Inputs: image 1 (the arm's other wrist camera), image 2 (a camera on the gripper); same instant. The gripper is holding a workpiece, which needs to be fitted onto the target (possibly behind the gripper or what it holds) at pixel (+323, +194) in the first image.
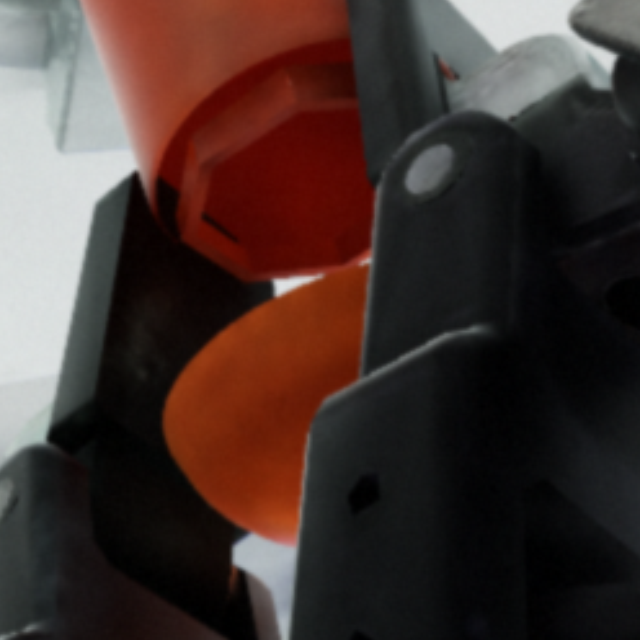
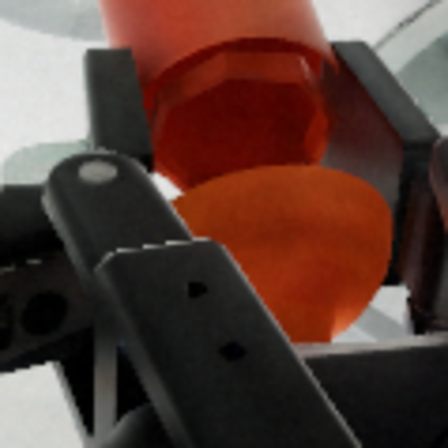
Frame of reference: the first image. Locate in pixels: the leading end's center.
(355, 373)
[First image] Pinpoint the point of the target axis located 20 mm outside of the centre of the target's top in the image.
(381, 356)
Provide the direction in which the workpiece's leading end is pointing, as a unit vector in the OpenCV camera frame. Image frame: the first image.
[-0.28, -0.74, 0.61]
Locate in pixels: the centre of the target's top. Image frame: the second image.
(242, 139)
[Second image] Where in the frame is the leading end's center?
(262, 245)
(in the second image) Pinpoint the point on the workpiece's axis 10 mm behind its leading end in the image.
(272, 309)
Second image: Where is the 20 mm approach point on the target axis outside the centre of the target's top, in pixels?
(263, 248)
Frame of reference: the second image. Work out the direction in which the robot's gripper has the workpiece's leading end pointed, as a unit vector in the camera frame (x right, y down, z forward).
[0.01, -0.73, 0.68]
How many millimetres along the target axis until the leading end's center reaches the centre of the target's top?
22.3 mm
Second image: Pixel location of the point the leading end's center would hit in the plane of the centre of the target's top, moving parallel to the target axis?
(238, 122)
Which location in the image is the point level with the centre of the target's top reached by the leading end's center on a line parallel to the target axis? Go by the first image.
(291, 187)
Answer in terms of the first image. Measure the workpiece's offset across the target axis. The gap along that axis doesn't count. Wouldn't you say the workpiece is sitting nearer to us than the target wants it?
Yes
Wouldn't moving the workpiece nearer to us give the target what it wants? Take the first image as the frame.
No
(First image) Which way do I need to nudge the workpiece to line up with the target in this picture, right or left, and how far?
Right, 2.7 mm
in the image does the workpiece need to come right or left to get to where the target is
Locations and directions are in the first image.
right
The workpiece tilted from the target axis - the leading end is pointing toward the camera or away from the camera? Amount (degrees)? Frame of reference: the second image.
1° toward
